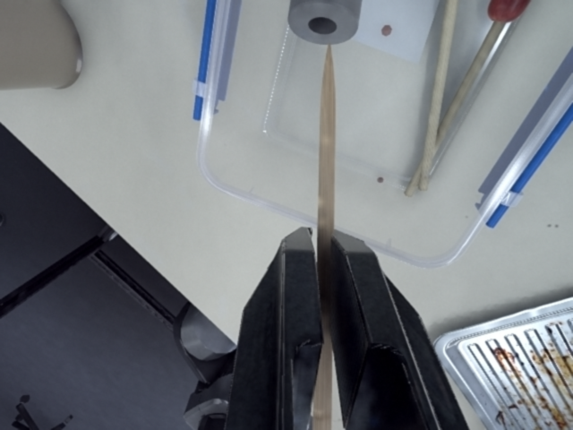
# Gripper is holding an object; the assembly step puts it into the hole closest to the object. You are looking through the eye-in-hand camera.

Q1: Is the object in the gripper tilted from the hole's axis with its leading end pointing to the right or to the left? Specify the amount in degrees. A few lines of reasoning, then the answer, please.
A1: Leading end at (329, 41)
50 mm back along its center line: (326, 185)
If it were straight, that would be at (307, 189)
The difference has a component of 17.0 px to the right
At about 3.11 px/mm, that's 17.0 / 3.11 = 5.5 mm
Its tail end leans asin(5.5 / 50) = 6° that way, so its leading end points to the left
Answer: Left, 6°

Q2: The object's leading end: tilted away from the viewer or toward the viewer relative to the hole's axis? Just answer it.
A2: Away

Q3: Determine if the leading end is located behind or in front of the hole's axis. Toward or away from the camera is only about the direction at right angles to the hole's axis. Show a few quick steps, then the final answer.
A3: Leading end at (329, 41), hole at (322, 26)
Gap along the axis ≈ 7.1 mm
Pushed straight in, it lands at (332, 21)
Its miss has a component of 6.2 px toward the viewer
Scale that way ≈ 1.75 px/mm
Offset = 6.2 / 1.75 = 3.5 mm
Answer: In front

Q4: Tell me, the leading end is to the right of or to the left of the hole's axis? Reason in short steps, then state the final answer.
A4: Leading end at (329, 41), hole at (322, 26)
Gap along the axis ≈ 7.1 mm
Pushed straight in, it lands at (332, 21)
Its miss has a component of 9.1 px to the right
Scale that way ≈ 2.93 px/mm
Offset = 9.1 / 2.93 = 3.1 mm
Answer: Right
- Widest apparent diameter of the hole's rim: 29 px
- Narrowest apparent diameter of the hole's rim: 17 px
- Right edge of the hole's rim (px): (336, 27)
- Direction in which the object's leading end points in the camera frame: [0.04, -0.98, 0.19]
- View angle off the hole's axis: 60°
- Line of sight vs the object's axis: 51°
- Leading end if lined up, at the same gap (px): (319, 46)
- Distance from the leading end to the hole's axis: 4.7 mm
